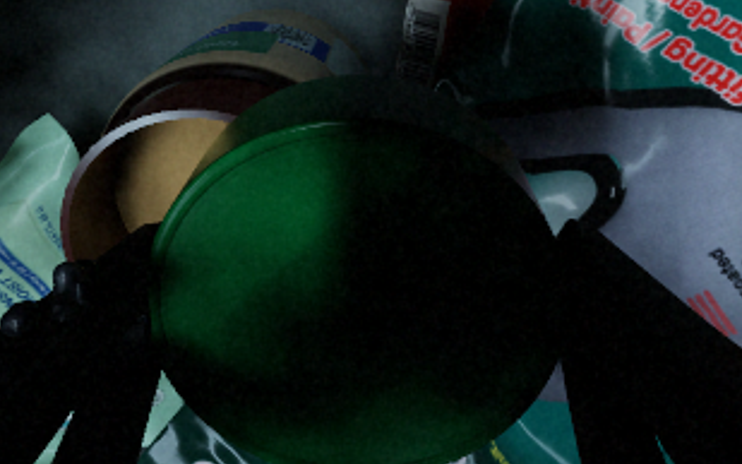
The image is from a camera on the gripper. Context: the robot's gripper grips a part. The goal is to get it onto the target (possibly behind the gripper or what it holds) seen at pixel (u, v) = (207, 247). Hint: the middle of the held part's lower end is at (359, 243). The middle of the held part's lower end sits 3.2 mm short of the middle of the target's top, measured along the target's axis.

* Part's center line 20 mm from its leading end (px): (354, 317)
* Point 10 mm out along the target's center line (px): (190, 280)
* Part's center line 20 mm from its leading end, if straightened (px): (353, 319)

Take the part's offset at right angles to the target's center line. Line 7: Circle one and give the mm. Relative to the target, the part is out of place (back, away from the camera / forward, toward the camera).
Forward, toward the camera, 12.8 mm

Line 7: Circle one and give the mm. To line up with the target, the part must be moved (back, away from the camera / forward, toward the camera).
Back, away from the camera, 12.8 mm

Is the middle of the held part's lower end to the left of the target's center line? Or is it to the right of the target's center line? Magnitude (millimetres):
Right, 28.2 mm

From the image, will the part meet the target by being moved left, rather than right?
Yes

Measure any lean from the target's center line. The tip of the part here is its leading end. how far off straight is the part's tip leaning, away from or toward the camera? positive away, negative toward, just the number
+2°

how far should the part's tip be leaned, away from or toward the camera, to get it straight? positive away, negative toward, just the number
-2°

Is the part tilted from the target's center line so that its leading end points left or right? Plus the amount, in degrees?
0°
